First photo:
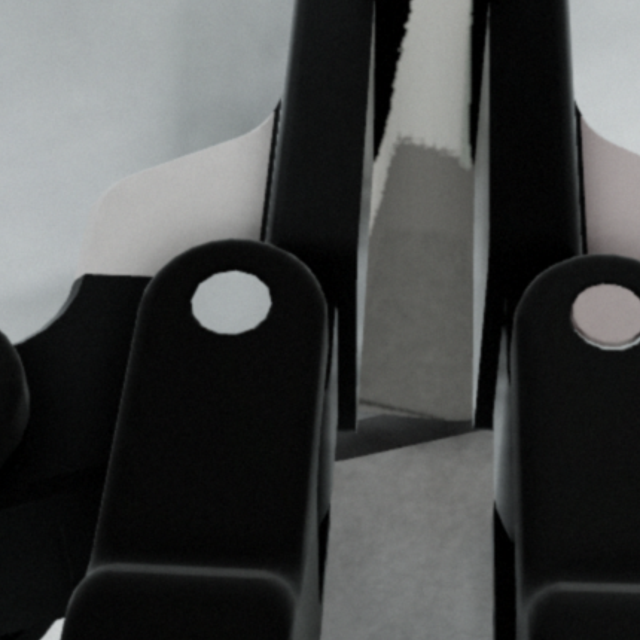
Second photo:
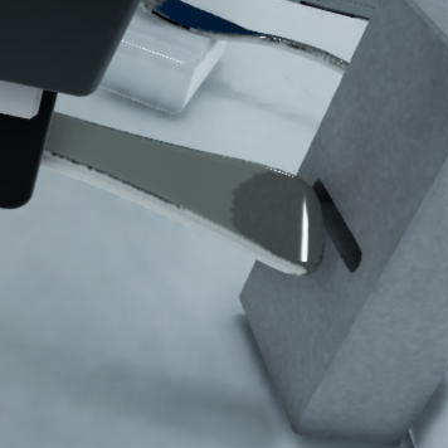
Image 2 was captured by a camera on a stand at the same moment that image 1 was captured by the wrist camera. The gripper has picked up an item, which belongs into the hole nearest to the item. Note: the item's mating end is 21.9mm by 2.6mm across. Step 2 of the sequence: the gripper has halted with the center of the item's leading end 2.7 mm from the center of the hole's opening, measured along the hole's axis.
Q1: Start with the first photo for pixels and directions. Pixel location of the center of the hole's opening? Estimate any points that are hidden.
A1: (420, 424)
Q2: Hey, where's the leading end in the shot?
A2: (397, 409)
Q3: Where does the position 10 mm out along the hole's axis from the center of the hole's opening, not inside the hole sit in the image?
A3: (409, 378)
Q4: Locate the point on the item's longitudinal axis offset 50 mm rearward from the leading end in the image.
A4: (405, 148)
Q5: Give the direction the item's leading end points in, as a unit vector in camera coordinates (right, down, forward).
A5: [-0.03, 0.60, 0.80]
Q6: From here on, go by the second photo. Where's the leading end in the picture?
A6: (321, 233)
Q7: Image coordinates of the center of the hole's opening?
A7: (334, 224)
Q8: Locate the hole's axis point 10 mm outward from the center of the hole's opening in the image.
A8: (280, 214)
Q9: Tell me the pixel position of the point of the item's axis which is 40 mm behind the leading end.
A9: (98, 161)
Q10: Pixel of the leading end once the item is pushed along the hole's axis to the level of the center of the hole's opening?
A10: (336, 235)
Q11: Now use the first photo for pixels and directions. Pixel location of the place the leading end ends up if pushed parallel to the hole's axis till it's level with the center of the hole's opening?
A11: (400, 421)
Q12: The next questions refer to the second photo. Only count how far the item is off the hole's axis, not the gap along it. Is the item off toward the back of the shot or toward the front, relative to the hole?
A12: Toward the front
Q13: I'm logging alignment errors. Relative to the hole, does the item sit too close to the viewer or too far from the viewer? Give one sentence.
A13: It sits too close to the viewer.
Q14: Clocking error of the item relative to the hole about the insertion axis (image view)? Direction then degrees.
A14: CW 17 deg
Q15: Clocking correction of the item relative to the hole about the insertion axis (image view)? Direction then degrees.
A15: CCW 17 deg
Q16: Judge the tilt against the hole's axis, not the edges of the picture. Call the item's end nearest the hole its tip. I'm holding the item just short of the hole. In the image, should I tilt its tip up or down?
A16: Up
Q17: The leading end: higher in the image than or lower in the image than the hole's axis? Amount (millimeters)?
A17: Lower, 1.9 mm
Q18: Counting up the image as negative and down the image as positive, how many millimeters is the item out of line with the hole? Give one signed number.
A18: +1.9 mm
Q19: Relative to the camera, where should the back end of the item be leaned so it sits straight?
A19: Toward the camera
